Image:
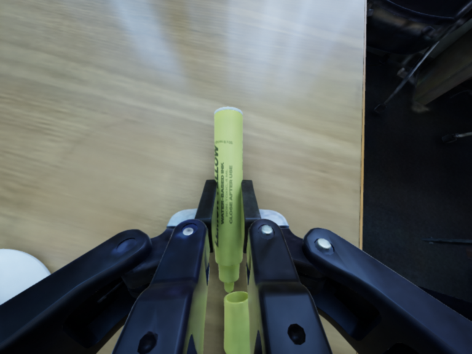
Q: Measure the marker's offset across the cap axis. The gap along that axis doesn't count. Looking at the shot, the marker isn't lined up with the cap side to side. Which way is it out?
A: Left
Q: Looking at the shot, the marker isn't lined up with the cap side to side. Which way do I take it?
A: Right
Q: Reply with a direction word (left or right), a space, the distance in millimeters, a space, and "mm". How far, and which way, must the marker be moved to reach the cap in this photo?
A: right 4.8 mm
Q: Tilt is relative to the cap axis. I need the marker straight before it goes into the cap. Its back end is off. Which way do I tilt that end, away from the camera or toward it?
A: Away from the camera.
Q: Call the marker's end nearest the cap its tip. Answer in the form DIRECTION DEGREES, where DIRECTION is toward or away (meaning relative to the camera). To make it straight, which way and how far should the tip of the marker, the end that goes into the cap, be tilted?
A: toward 12.6
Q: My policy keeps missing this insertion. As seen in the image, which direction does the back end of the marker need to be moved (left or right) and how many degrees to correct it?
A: Left, 3.7 degrees
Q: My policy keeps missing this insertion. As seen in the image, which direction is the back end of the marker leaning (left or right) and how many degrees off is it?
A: Right, 3.7 degrees
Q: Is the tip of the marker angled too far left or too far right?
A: Too far left
